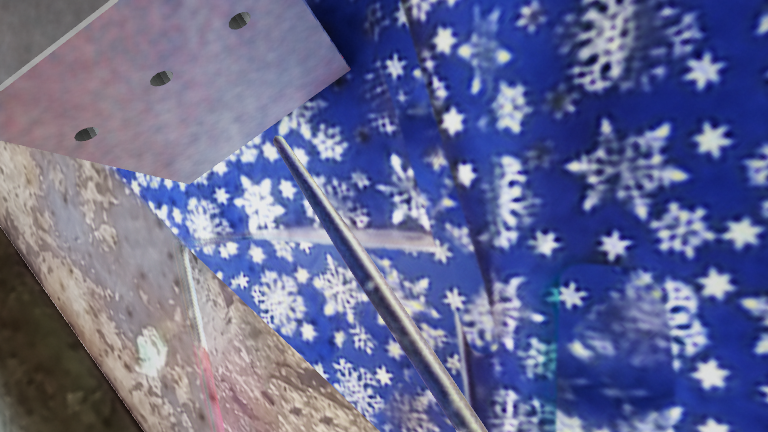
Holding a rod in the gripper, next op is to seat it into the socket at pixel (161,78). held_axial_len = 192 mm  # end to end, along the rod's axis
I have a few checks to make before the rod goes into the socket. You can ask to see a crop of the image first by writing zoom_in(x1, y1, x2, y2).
zoom_in(20, 0, 380, 360)
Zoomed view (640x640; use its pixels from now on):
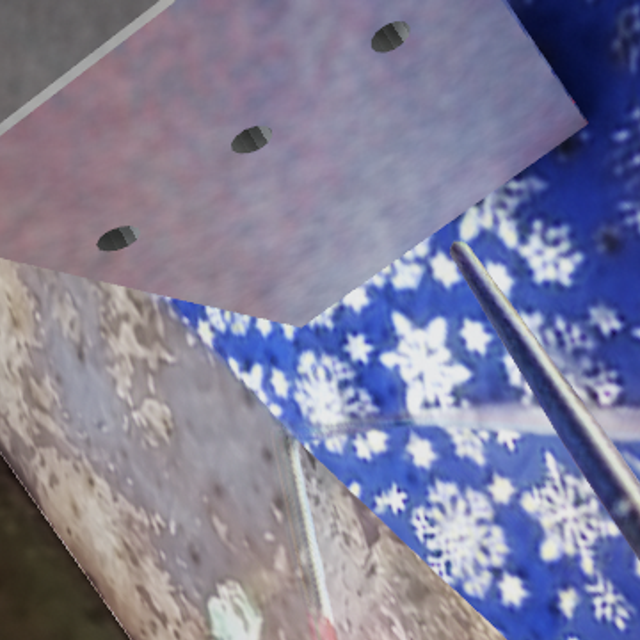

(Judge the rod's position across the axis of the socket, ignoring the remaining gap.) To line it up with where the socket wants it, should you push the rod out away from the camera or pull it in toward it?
Pull in

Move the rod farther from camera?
No

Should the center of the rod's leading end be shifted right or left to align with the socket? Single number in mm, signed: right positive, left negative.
-14.2

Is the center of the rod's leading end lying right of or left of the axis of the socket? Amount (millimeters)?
14.2 mm right

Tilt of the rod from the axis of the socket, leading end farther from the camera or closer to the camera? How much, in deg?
6° farther

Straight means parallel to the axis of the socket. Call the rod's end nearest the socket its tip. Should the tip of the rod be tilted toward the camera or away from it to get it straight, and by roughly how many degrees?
Toward the camera, 6°

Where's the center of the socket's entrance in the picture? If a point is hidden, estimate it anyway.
[252, 139]

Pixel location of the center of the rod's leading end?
[453, 241]

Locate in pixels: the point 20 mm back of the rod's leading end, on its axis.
[540, 372]

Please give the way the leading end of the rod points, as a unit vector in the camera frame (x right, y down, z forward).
[-0.55, -0.80, 0.25]

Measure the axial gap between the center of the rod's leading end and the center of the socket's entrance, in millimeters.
23.6

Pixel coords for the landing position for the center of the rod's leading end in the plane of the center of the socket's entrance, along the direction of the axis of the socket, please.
[356, 88]

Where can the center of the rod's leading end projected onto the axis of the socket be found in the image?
[348, 298]
